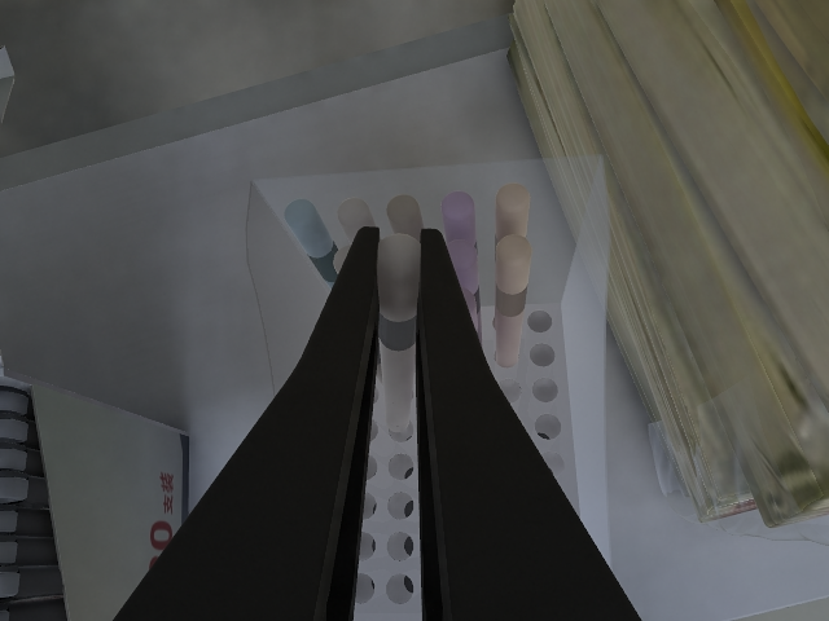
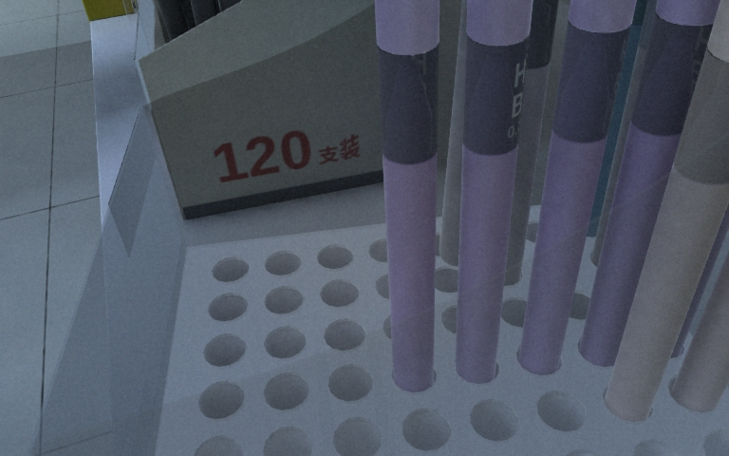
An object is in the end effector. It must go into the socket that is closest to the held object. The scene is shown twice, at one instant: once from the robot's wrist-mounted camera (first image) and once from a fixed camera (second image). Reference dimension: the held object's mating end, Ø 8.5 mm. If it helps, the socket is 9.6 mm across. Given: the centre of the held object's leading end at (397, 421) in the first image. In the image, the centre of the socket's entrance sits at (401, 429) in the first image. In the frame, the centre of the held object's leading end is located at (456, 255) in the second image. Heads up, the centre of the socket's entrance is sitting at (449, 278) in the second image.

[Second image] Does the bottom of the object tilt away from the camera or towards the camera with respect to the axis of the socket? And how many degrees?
8 deg away
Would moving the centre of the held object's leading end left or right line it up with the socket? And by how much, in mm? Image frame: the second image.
1.5 mm left
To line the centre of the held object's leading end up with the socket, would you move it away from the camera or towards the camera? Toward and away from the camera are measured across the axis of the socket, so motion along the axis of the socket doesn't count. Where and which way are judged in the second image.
Towards
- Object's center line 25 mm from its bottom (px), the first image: (397, 406)
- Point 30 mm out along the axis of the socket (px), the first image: (387, 413)
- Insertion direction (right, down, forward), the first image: [0.13, 0.35, 0.93]
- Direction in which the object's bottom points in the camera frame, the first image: [-0.03, 0.37, 0.93]
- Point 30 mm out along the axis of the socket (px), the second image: (452, 179)
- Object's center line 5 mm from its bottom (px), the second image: (458, 241)
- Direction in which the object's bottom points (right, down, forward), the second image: [0.02, 0.67, 0.74]
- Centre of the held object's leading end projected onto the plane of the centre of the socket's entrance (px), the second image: (455, 277)
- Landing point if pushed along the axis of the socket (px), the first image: (400, 425)
